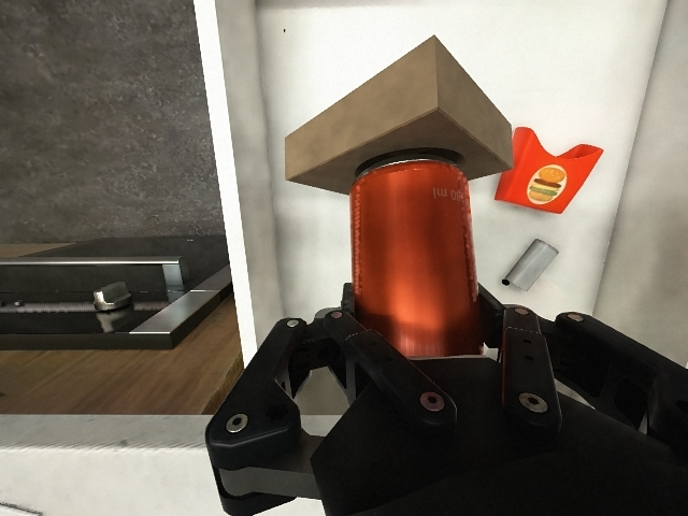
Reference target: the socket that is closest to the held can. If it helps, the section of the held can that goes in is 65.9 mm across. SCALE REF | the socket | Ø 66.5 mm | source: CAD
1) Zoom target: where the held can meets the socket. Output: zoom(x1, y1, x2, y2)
zoom(170, 90, 510, 430)
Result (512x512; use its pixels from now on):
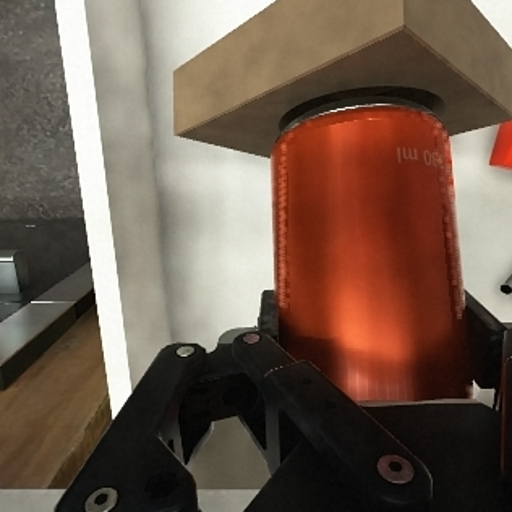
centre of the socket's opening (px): [358, 122]
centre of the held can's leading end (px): [354, 129]
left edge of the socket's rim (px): [279, 130]
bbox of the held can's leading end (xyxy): [283, 93, 429, 155]
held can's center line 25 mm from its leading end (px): [358, 191]
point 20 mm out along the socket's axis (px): [360, 169]
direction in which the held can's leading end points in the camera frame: [-0.03, -0.99, 0.14]
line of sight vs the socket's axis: 71°
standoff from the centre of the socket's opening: 6.9 mm
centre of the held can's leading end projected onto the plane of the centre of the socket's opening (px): [353, 111]
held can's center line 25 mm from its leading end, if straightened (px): [356, 193]
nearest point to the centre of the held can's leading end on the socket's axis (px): [359, 138]
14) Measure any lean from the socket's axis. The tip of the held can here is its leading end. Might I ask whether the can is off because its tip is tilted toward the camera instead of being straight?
No
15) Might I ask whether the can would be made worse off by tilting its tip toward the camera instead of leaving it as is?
No
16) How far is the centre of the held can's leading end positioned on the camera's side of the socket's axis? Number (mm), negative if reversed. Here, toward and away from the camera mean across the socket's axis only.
12.1
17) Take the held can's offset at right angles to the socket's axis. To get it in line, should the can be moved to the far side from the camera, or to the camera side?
To the far side from the camera, 12.1 mm.
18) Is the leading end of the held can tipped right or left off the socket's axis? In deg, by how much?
1° left
